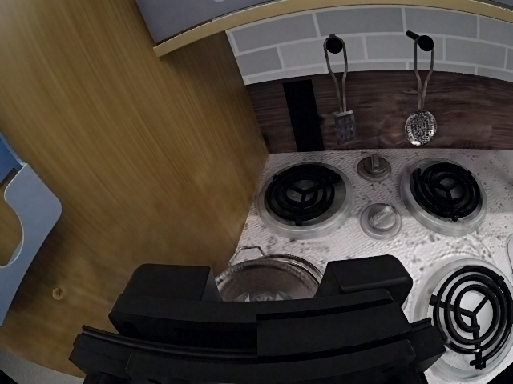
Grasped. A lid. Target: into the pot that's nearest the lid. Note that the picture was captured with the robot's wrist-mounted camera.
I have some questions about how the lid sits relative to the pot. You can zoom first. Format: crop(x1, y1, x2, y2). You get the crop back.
crop(170, 134, 420, 384)
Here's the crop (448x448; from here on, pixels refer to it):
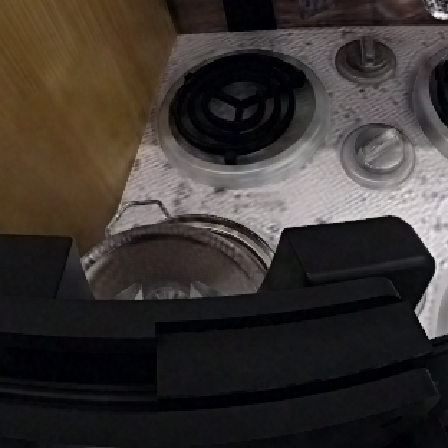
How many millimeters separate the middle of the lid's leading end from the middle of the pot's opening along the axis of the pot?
21 mm
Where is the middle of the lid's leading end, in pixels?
(166, 321)
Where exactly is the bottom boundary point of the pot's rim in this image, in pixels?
(184, 407)
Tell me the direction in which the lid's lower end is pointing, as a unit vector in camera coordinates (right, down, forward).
[0.00, 0.70, 0.71]
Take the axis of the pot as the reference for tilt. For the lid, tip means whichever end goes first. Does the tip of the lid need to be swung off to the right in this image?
Yes.
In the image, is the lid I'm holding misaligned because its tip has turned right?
No
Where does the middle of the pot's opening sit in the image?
(181, 305)
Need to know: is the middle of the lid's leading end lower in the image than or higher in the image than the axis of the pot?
lower
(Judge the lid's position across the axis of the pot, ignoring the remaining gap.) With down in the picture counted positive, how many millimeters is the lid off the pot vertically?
13 mm
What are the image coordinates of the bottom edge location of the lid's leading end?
(167, 432)
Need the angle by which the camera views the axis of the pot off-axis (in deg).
22.0
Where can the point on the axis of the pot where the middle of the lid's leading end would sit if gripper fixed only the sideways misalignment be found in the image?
(169, 292)
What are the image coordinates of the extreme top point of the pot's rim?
(178, 217)
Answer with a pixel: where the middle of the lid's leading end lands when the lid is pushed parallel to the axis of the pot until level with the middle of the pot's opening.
(178, 332)
